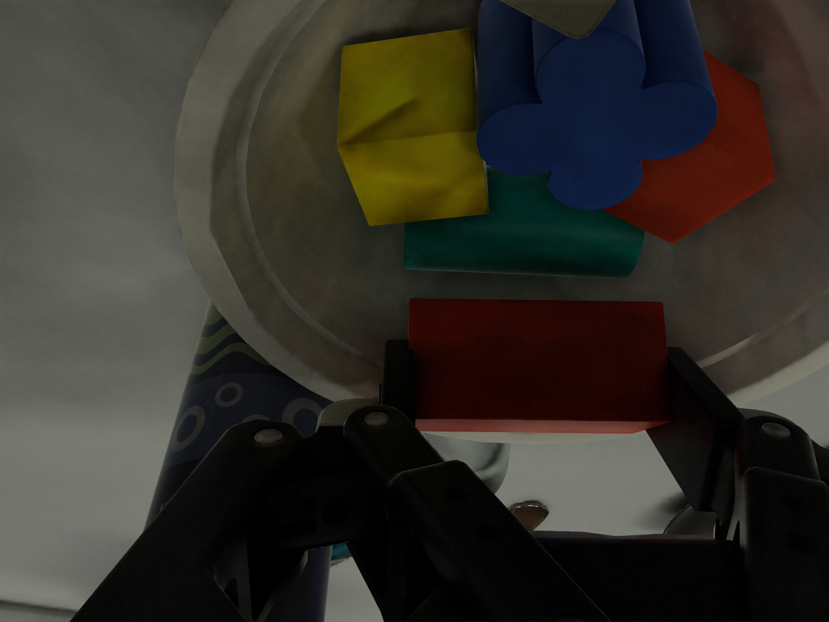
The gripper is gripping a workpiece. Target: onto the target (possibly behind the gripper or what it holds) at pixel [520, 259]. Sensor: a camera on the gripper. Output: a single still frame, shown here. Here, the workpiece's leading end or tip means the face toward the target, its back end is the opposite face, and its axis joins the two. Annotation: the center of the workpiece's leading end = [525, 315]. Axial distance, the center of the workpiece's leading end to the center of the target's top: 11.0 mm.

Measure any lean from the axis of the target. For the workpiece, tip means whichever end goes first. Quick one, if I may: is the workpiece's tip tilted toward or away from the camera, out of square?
Toward
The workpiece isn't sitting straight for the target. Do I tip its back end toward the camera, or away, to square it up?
Toward
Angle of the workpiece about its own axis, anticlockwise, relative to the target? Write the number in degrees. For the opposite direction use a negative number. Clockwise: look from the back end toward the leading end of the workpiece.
0.4
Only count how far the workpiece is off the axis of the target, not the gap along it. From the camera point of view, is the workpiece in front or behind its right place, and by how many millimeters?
Behind, 9.1 mm
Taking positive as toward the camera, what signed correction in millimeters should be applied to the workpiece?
+9.1 mm
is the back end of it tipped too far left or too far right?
left
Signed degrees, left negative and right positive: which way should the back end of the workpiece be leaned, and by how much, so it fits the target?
+3.3°
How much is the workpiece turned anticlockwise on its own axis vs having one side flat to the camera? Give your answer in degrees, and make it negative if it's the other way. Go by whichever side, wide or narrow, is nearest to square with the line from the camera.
-10.3
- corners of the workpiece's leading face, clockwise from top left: [408, 297], [663, 300], [625, 330], [408, 327]
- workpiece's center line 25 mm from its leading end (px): [529, 414]
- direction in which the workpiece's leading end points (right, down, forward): [0.01, -0.96, 0.26]
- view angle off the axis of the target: 46.3°
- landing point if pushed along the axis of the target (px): [522, 283]
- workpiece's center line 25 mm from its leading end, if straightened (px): [533, 399]
